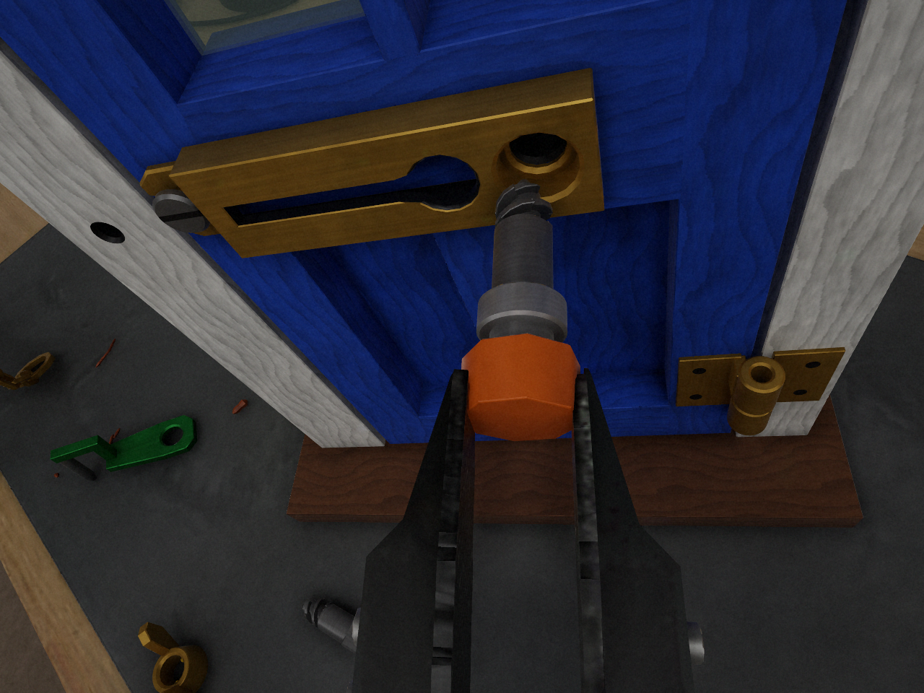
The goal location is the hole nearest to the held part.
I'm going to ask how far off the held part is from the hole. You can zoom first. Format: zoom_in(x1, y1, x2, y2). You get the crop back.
zoom_in(350, 90, 680, 420)
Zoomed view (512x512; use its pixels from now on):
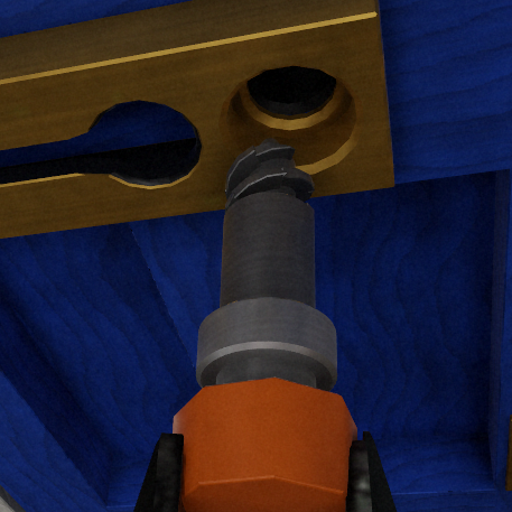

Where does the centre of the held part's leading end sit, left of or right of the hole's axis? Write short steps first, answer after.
Leading end at (270, 142), hole at (290, 122)
Gap along the axis ≈ 0.9 mm
Pushed straight in, it lands at (270, 137)
Its miss has a component of 20.0 px left
Scale that way ≈ 7.24 px/mm
Offset = 20.0 / 7.24 = 2.8 mm
=> left

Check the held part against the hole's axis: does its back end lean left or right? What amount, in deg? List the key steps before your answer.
Leading end at (270, 142)
50 mm back along its center line: (264, 472)
If it were straight, that would be at (260, 460)
The difference has a component of 3.6 px right
At about 8.88 px/mm, that's 3.6 / 8.88 = 0.4 mm
Its back end leans asin(0.4 / 50) = 0° that way
=> 0°

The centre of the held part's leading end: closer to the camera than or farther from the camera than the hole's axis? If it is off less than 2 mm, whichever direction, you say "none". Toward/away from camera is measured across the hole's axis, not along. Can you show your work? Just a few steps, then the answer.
Leading end at (270, 142), hole at (290, 122)
Gap along the axis ≈ 0.9 mm
Pushed straight in, it lands at (270, 137)
Its miss has a component of 15.0 px farther from the camera
Scale that way ≈ 5.54 px/mm
Offset = 15.0 / 5.54 = 2.7 mm
=> farther

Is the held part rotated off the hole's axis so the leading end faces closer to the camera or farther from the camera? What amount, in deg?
4° closer

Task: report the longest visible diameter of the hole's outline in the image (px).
130

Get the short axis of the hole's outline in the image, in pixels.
99

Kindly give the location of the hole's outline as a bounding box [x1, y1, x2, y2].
[226, 69, 356, 169]

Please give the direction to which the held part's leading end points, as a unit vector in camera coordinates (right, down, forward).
[0.06, -0.89, 0.46]
